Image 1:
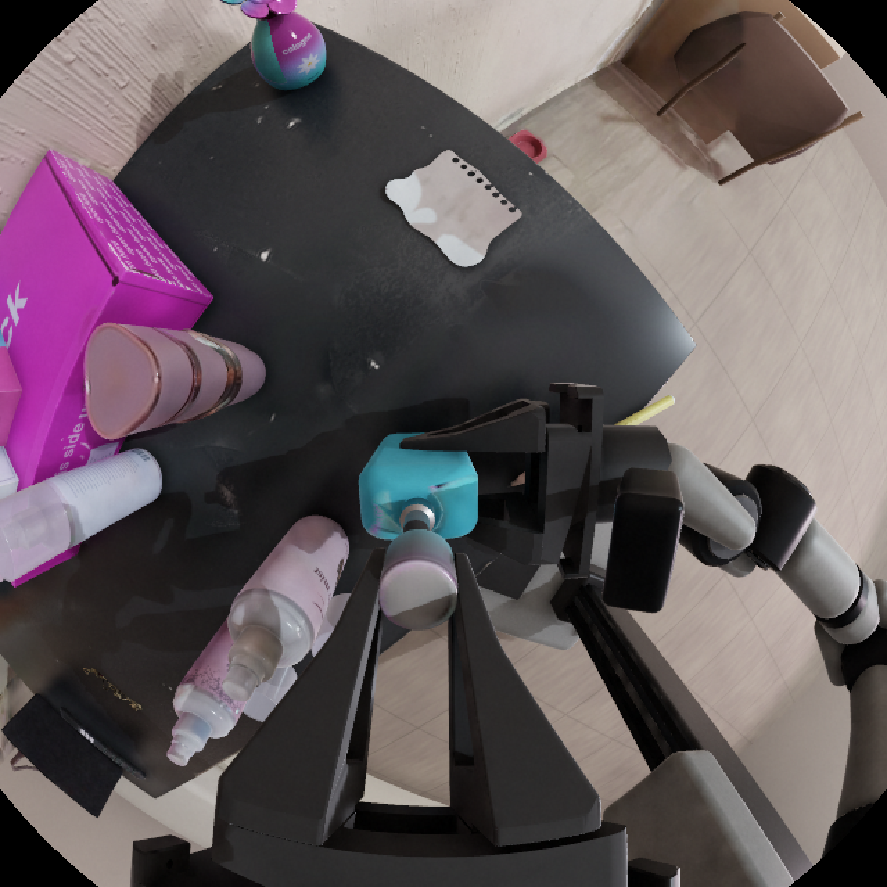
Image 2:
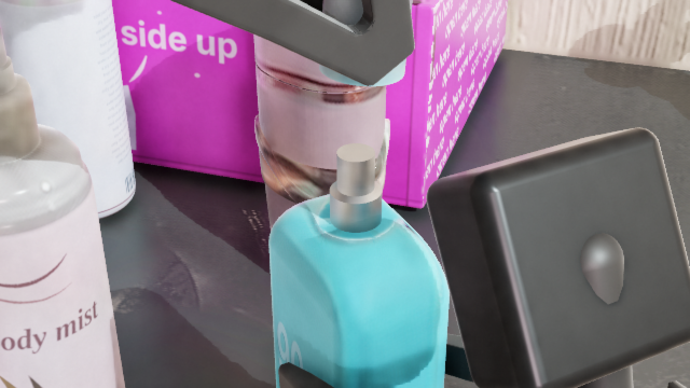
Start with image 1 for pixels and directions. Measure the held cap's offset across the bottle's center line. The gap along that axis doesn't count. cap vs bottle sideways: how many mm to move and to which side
1.6 mm, left

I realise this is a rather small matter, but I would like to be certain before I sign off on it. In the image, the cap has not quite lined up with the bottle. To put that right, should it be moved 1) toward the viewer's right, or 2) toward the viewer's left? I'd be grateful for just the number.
2

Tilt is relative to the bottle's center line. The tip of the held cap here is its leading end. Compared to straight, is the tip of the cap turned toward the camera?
No

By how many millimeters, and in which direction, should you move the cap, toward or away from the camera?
0.8 mm away from the camera

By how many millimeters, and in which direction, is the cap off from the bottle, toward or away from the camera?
0.8 mm toward the camera
